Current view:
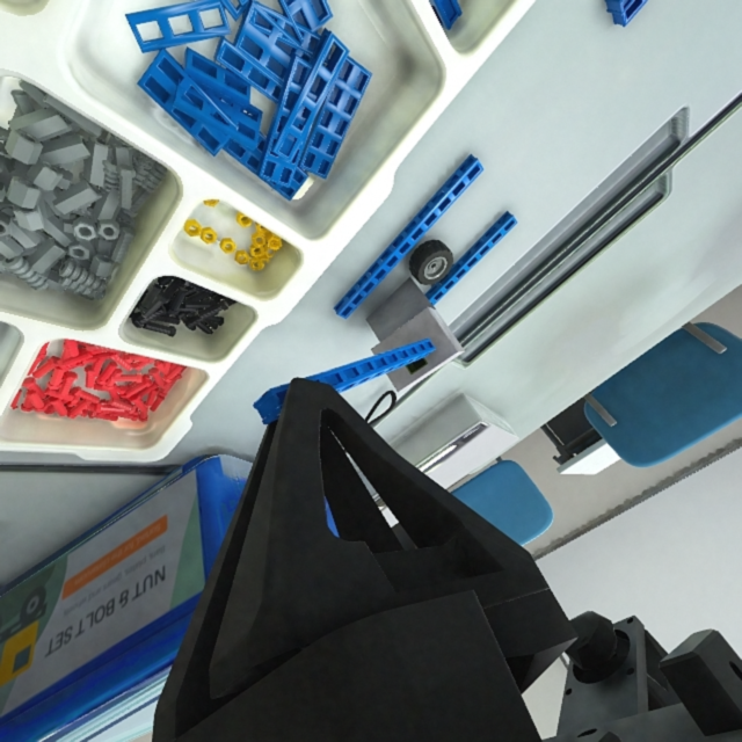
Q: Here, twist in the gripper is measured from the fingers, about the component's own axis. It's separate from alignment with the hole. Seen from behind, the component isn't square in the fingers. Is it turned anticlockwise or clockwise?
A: clockwise
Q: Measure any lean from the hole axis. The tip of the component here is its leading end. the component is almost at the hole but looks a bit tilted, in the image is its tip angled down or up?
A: its tip is angled up.
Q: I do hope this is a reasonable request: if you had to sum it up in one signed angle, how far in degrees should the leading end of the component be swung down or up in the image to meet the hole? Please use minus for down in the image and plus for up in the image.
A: -6.4°
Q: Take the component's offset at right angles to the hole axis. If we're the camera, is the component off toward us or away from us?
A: toward us
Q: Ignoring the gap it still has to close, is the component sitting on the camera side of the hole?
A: Yes
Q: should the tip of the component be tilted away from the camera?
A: yes
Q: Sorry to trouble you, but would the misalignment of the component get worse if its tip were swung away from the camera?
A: No
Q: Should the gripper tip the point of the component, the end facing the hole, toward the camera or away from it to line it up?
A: Away from it
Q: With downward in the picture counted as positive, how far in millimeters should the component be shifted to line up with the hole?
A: +8.0 mm
